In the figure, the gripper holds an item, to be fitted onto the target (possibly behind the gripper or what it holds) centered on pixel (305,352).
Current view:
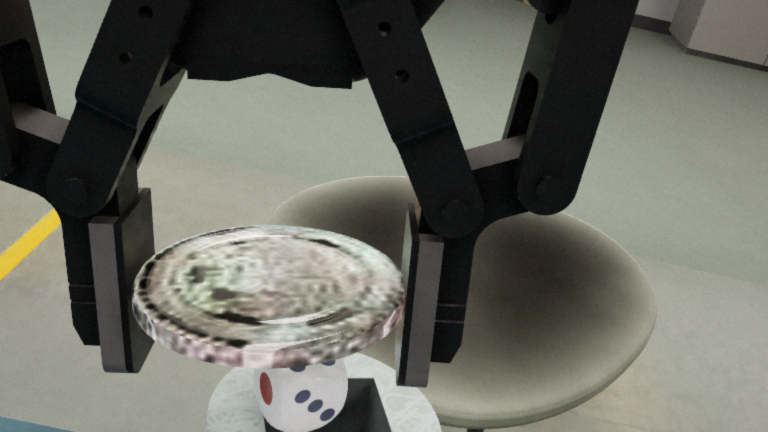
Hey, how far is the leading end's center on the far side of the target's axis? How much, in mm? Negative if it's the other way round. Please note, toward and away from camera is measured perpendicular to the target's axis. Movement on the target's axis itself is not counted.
0.3
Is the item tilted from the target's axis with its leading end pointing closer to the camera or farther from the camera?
Closer
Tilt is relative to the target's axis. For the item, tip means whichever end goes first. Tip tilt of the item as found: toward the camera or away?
As found, the tip is tilted 5.5° toward the camera.
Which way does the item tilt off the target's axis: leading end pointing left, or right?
Right
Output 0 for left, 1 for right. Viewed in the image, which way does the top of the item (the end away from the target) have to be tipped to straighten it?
1
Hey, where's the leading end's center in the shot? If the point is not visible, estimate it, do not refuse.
(272, 292)
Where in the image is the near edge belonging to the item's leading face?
(252, 368)
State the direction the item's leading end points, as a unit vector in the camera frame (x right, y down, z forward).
[-0.06, 0.92, 0.38]
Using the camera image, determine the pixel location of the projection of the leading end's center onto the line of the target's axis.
(315, 300)
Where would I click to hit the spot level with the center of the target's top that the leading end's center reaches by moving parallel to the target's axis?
(263, 345)
